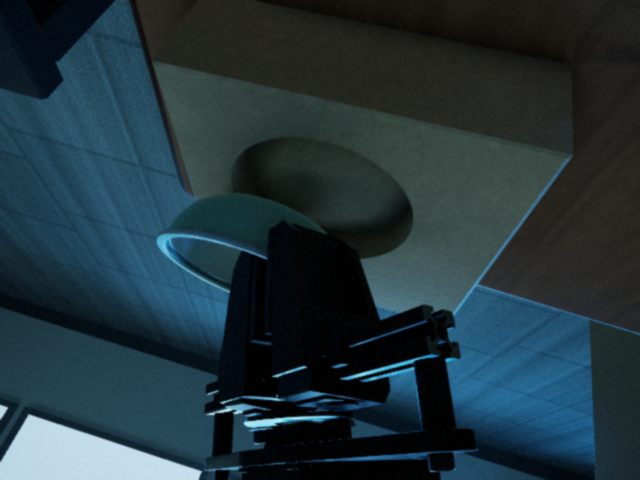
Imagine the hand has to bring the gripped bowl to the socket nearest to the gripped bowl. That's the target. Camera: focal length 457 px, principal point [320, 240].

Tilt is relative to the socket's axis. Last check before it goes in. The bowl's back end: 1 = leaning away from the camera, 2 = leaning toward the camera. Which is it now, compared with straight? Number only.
1
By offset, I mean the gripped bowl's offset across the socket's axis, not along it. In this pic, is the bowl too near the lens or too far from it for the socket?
Too far
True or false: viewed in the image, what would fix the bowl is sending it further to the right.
True
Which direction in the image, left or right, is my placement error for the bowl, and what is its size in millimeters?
Left, 13.6 mm
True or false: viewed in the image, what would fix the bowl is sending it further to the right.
True
